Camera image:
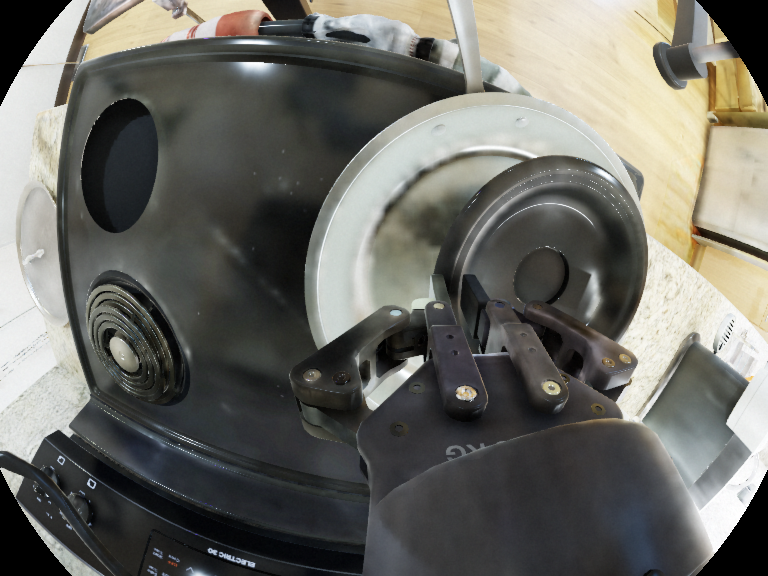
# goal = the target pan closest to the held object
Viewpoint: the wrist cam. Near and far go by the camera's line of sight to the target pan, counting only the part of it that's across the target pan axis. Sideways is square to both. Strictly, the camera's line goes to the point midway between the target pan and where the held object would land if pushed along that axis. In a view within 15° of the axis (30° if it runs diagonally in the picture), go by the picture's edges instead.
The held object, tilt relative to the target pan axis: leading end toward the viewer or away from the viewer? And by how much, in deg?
toward, 1°

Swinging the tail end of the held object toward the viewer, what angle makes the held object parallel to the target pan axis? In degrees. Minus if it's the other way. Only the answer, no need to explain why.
1

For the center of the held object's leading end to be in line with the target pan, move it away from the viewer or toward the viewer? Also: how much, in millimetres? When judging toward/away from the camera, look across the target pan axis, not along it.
toward, 6 mm

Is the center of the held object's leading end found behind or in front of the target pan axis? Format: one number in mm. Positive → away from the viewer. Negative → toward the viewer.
6

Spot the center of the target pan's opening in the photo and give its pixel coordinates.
x=512, y=294

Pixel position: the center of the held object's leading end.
x=539, y=276

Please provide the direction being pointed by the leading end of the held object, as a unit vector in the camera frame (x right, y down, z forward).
[-0.02, -0.37, 0.93]

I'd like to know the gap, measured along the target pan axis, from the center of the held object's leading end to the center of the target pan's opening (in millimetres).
7 mm

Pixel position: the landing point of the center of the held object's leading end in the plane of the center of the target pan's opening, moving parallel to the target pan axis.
x=535, y=273

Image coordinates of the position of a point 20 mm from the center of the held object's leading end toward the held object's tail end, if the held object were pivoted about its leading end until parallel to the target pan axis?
x=552, y=285

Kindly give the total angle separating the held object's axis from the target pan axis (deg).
1°
